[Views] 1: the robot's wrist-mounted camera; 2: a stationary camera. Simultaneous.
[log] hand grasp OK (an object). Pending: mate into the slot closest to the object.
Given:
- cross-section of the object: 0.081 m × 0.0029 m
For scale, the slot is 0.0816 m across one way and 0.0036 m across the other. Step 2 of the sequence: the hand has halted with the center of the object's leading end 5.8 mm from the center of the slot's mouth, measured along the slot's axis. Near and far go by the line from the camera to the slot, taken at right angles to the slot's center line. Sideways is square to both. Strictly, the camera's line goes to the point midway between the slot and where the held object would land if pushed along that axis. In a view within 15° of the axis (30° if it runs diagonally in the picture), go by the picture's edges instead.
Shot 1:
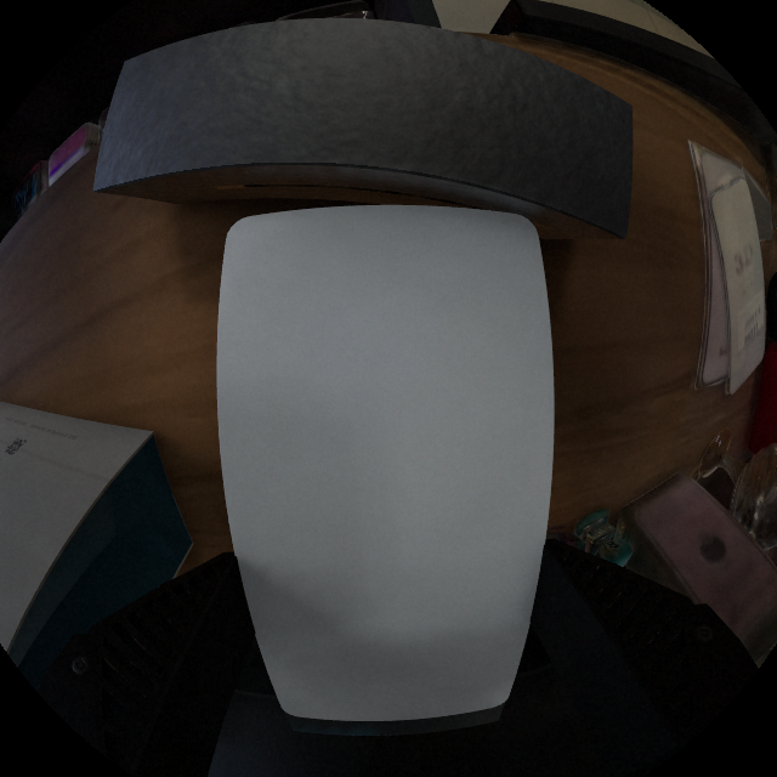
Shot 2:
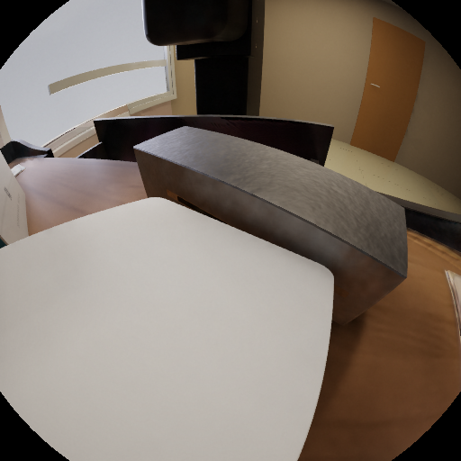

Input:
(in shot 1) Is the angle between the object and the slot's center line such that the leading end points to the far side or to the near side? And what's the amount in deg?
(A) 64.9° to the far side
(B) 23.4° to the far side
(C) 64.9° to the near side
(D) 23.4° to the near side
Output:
B

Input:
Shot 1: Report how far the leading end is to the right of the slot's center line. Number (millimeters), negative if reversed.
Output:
-0.3

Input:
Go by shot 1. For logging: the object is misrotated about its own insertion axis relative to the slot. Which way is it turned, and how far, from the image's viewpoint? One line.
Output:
counterclockwise 1.8 degrees

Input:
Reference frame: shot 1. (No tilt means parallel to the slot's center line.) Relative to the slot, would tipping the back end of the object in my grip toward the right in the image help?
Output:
No

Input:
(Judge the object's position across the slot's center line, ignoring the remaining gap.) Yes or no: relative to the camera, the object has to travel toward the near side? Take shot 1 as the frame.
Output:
No

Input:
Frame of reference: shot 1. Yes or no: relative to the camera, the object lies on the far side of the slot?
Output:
No
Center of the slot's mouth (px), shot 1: (386, 191)
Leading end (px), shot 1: (383, 207)
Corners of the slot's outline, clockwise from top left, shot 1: (241, 185), (527, 220), (522, 221), (246, 187)
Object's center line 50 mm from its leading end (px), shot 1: (388, 410)
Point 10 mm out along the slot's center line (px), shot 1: (382, 226)
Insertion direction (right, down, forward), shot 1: [0.13, -0.91, -0.38]
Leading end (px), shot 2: (231, 229)
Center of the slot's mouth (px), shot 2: (240, 234)
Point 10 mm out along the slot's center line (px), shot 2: (225, 248)
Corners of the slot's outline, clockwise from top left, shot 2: (176, 195), (329, 281), (325, 286), (177, 200)
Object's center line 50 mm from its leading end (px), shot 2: (114, 305)
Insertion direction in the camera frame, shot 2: [0.62, -0.57, 0.54]
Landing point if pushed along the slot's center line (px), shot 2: (240, 221)
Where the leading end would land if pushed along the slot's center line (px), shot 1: (386, 185)
